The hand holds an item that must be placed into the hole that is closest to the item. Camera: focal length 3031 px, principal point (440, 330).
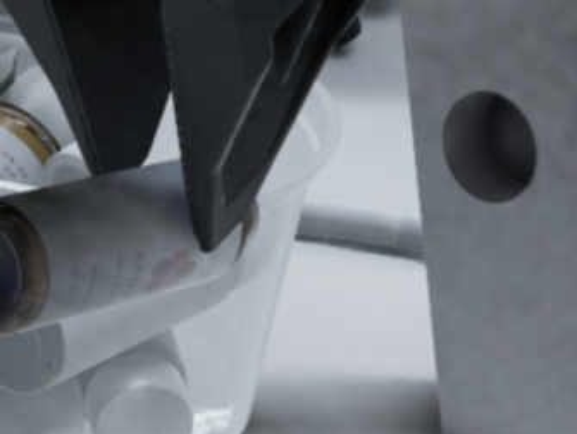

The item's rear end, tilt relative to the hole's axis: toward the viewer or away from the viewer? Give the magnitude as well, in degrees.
4° toward
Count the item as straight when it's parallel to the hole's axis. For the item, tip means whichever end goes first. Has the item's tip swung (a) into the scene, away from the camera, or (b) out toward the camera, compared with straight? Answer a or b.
a
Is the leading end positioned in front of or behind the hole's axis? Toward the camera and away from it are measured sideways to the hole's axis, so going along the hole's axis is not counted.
in front
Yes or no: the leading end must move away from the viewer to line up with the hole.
yes
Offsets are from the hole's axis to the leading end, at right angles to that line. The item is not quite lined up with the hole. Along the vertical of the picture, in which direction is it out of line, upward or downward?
Upward
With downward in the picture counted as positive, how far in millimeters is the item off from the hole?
-5.1 mm
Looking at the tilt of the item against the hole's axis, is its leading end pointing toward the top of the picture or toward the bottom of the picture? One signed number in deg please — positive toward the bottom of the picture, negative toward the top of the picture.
+3
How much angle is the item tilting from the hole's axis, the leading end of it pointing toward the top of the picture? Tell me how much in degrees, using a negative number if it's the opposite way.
-3
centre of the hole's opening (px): (488, 147)
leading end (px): (225, 212)
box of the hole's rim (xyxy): [442, 90, 536, 203]
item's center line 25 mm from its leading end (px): (144, 231)
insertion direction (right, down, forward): [0.58, -0.25, 0.77]
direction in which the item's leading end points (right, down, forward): [0.54, -0.18, 0.82]
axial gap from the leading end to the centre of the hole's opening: 89.9 mm
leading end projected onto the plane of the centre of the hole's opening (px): (493, 120)
